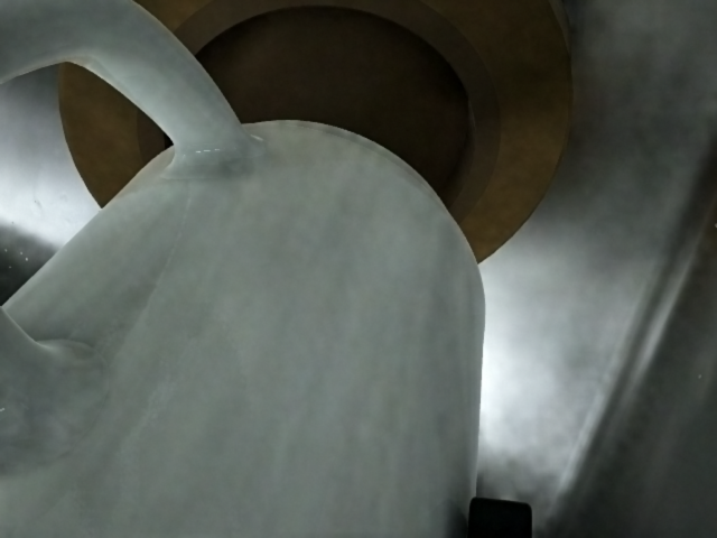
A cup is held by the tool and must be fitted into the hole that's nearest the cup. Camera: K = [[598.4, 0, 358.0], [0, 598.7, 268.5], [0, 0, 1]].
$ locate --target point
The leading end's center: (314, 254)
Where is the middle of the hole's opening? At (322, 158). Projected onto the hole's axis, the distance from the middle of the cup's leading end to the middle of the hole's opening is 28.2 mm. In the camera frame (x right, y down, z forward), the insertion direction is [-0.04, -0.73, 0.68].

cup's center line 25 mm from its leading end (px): (278, 335)
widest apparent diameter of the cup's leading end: 300 px
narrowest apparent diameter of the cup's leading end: 223 px
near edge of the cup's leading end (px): (319, 119)
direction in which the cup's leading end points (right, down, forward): [0.22, -0.63, 0.74]
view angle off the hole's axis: 37°
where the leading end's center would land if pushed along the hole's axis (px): (315, 173)
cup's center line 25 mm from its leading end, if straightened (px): (313, 347)
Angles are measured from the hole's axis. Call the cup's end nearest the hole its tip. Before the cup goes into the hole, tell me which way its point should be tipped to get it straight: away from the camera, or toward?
Toward
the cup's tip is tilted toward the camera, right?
no
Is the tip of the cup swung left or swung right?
It's swung right.
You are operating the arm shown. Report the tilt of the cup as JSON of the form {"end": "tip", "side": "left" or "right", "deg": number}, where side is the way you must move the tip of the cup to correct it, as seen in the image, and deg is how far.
{"end": "tip", "side": "left", "deg": 15}
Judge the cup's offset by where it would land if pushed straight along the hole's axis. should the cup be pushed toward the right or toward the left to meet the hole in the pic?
toward the right
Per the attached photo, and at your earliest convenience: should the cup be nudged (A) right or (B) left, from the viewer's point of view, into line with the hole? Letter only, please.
A
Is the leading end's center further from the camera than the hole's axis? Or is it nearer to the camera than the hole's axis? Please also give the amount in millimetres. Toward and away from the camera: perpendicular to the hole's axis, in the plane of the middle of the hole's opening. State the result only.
4.8 mm further
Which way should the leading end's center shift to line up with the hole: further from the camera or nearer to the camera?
nearer
